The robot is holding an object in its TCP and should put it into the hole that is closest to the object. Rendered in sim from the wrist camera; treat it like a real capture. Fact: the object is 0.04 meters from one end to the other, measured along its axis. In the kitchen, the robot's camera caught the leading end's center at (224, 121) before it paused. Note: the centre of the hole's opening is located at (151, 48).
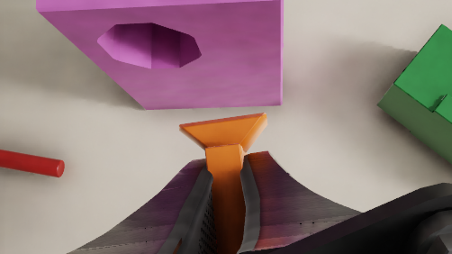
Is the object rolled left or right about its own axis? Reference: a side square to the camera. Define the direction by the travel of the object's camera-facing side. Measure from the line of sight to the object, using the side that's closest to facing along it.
Left
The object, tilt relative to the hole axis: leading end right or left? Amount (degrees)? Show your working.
Leading end at (224, 121)
20 mm back along its center line: (236, 211)
If it were straight, that would be at (225, 212)
The difference has a component of 11.3 px right
At about 4.61 px/mm, that's 11.3 / 4.61 = 2.5 mm
Its tail end leans asin(2.5 / 20) = 7° that way, so its leading end points left
So: Left, 7°
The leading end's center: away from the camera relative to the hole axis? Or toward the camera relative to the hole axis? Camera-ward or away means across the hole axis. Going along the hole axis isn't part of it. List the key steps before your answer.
Leading end at (224, 121), hole at (151, 48)
Gap along the axis ≈ 19.8 mm
Pushed straight in, it lands at (223, 36)
Its miss has a component of 13.5 px toward the camera
Scale that way ≈ 1.47 px/mm
Offset = 13.5 / 1.47 = 9.2 mm
So: Toward
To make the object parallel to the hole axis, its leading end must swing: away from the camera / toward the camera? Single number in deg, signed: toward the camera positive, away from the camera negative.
-4
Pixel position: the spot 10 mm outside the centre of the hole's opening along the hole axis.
(150, 88)
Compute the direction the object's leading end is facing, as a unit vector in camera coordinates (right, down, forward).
[-0.13, -0.99, 0.11]
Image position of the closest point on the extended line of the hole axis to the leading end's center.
(150, 128)
